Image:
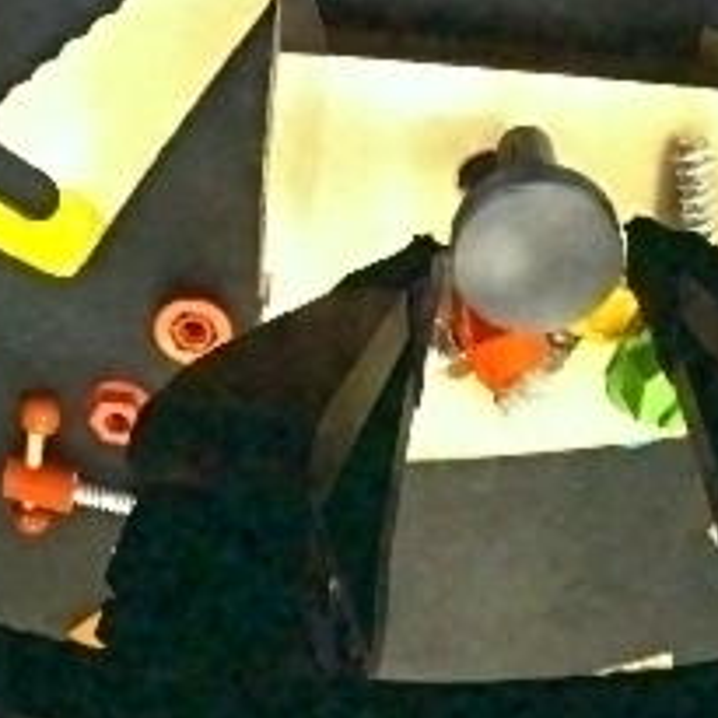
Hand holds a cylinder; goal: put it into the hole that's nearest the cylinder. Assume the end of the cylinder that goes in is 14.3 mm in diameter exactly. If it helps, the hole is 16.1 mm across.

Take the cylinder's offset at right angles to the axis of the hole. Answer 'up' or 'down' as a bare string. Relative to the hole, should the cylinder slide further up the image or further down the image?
down

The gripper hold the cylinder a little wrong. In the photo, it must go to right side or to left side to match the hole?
Left side

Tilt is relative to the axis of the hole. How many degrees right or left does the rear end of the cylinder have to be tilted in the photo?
16° right.

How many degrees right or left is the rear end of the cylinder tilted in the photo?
16° left.
